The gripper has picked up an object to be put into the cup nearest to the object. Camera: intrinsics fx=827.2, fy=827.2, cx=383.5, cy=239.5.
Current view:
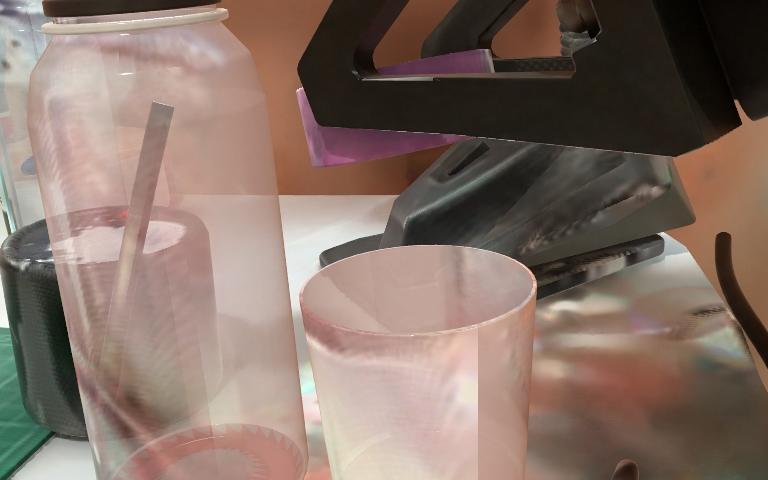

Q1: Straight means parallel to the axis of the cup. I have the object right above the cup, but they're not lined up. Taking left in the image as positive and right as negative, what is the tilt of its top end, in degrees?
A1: 8°
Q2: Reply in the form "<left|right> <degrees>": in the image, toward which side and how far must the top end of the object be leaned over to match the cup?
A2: right 8
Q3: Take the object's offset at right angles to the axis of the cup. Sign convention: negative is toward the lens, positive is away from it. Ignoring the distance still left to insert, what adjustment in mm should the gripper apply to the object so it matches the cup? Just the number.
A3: 1.1
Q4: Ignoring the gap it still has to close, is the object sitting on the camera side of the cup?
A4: Yes
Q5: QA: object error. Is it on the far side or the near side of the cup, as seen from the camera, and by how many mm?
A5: Near side, 1.1 mm
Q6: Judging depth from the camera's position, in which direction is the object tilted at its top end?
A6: Away from the camera's position
